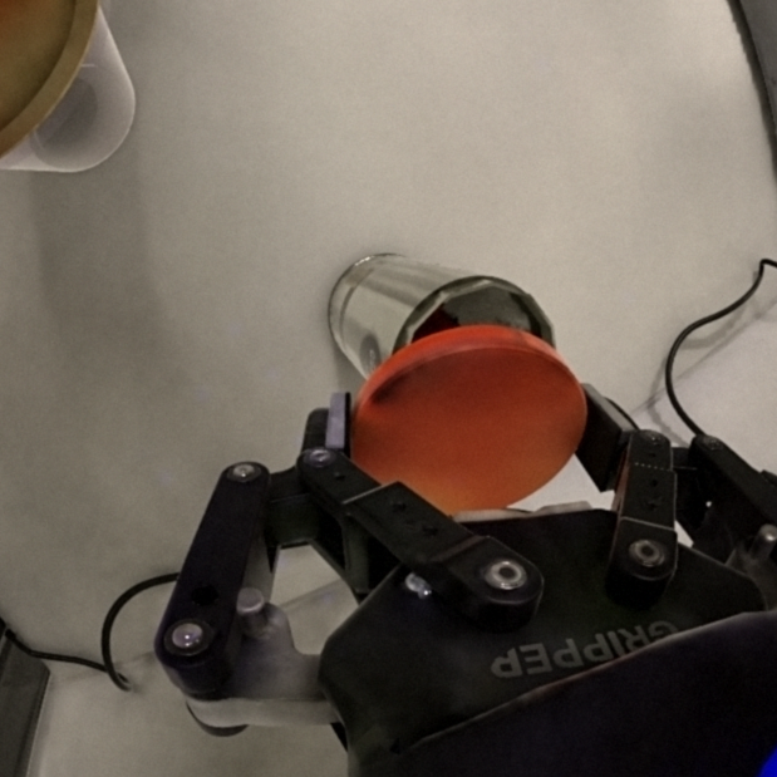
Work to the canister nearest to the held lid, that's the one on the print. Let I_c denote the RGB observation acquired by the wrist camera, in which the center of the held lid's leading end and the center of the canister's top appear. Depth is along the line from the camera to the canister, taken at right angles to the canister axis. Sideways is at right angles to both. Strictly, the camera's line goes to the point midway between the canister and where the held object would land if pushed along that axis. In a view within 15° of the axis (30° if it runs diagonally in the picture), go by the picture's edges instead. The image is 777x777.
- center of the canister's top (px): (486, 373)
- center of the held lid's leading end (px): (466, 424)
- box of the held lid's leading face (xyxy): [350, 325, 575, 496]
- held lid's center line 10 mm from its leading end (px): (472, 446)
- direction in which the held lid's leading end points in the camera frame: [-0.03, -0.56, 0.83]
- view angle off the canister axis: 34 degrees
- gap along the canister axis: 24.5 mm
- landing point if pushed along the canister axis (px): (437, 399)
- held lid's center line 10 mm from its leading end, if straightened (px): (480, 437)
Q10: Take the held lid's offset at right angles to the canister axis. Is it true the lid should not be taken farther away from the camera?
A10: No
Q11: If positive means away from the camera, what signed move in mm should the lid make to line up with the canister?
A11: +10.8 mm
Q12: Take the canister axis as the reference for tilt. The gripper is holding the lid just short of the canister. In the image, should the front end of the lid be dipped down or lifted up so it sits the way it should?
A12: down
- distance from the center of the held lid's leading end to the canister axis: 21.6 mm
